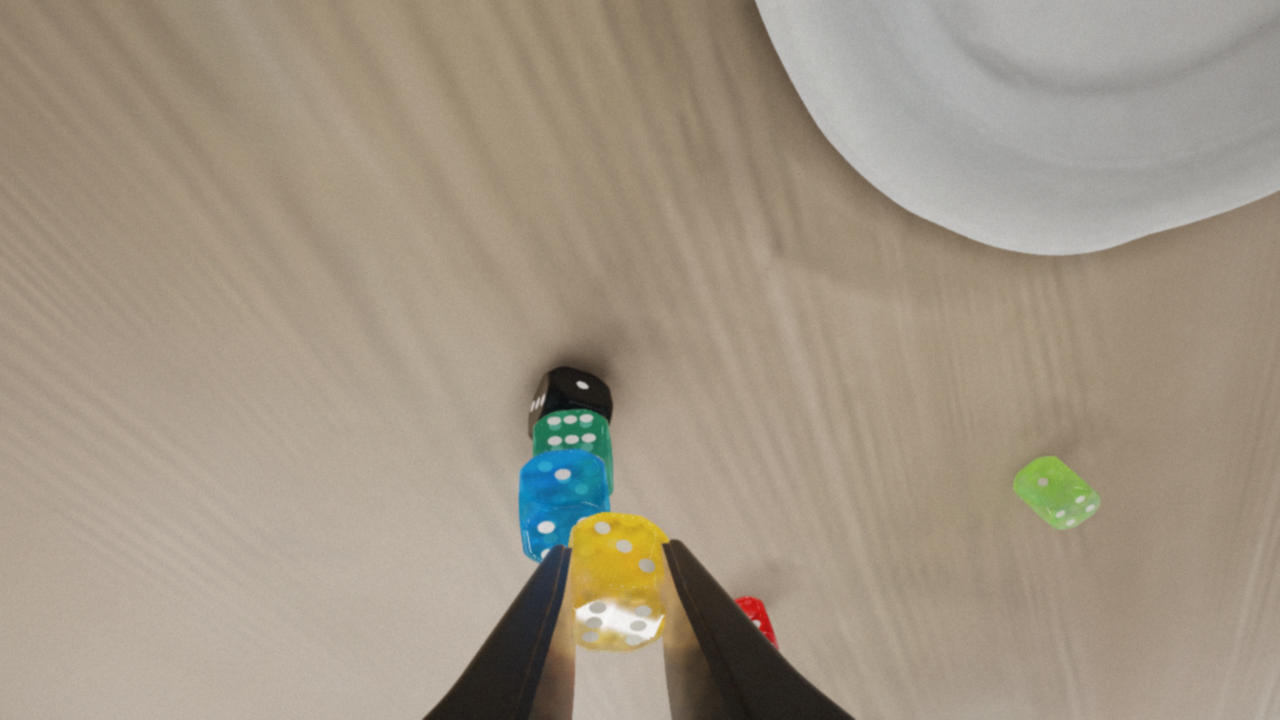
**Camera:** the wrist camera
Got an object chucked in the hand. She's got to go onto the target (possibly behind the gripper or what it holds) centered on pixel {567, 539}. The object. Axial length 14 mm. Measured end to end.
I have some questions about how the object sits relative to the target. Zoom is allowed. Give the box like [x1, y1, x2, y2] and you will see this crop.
[400, 400, 720, 720]
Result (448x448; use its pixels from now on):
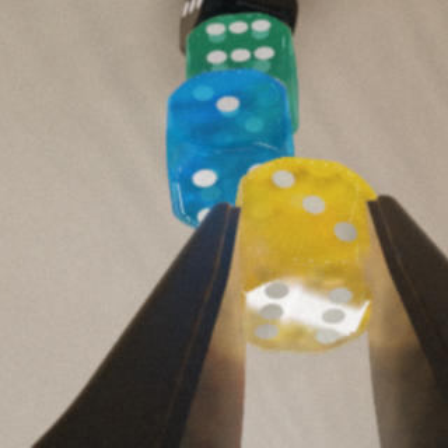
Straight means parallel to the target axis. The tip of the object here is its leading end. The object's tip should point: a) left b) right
a
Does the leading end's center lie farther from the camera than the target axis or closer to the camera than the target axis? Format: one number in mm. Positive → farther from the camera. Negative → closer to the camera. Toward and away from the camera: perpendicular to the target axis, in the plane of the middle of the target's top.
-0.2
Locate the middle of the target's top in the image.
(234, 195)
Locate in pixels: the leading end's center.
(299, 200)
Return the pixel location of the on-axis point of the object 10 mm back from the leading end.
(301, 277)
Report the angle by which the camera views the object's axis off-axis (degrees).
47 degrees
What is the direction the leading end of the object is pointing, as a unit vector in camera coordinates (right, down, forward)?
[-0.06, -0.50, 0.86]
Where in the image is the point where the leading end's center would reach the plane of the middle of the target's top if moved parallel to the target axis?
(296, 185)
